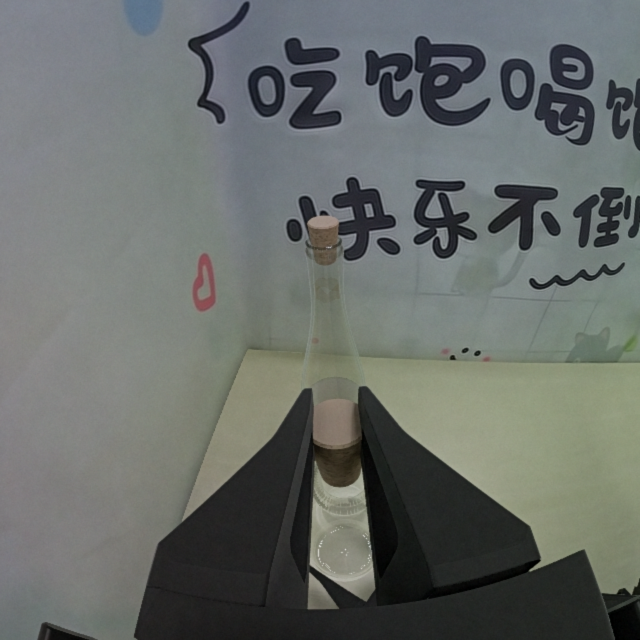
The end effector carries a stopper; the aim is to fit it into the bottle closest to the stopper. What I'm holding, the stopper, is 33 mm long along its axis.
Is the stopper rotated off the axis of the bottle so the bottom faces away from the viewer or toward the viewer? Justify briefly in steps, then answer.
If it were straight, the stopper would be seen about 21° from end-on
It's seen about 31° from end-on
Its back end leans 31 - 21 = 10° away from the viewer, so its bottom points toward the viewer
Final answer: Toward

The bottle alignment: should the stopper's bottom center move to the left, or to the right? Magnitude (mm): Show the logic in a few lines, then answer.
Bottom at [340, 471], bottle at [344, 474]
Gap along the axis ≈ 4.6 mm
Pushed straight in, it lands at [340, 475]
Its miss has a component of 3.8 px to the left
Scale that way ≈ 2.35 px/mm
Offset = 3.8 / 2.35 = 1.6 mm
Final answer: Right, 1.6 mm

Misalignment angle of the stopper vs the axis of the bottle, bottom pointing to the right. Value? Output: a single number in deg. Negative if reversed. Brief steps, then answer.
Bottom at [340, 471]
30 mm back along its center line: [336, 427]
If it were straight, that would be at [339, 439]
The difference has a component of 1.9 px to the left
At about 2.93 px/mm, that's 1.9 / 2.93 = 0.6 mm
Its back end leans asin(0.6 / 30) = 1° that way, so its bottom points to the right
Final answer: 1

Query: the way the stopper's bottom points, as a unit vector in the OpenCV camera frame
[0.09, 0.85, 0.52]

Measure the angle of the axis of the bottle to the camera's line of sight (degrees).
21°
